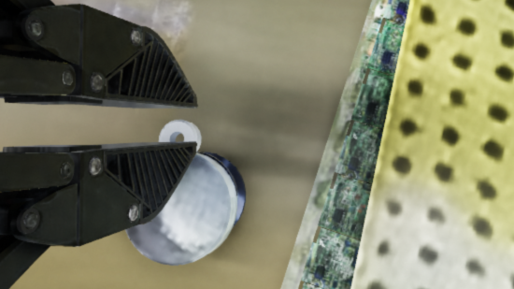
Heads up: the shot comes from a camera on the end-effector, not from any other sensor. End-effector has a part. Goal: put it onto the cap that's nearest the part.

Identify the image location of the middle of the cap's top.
[174, 207]
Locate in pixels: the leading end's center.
[182, 140]
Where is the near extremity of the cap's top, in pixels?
[230, 204]
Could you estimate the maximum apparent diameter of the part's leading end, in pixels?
40
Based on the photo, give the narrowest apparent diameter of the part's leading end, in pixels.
37
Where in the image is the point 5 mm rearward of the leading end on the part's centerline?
[176, 138]
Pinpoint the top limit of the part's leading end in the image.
[182, 120]
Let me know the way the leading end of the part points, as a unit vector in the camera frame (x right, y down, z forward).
[0.08, 0.17, 0.98]
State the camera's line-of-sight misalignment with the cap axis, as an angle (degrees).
25
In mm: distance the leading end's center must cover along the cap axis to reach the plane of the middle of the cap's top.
5 mm
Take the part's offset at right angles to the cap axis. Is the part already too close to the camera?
Yes
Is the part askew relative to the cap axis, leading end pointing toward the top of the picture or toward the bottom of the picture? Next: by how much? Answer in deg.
3° down
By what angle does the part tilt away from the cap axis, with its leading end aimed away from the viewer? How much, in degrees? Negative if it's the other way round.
0
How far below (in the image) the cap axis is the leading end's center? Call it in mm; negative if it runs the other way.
-27
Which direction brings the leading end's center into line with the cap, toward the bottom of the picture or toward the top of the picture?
down
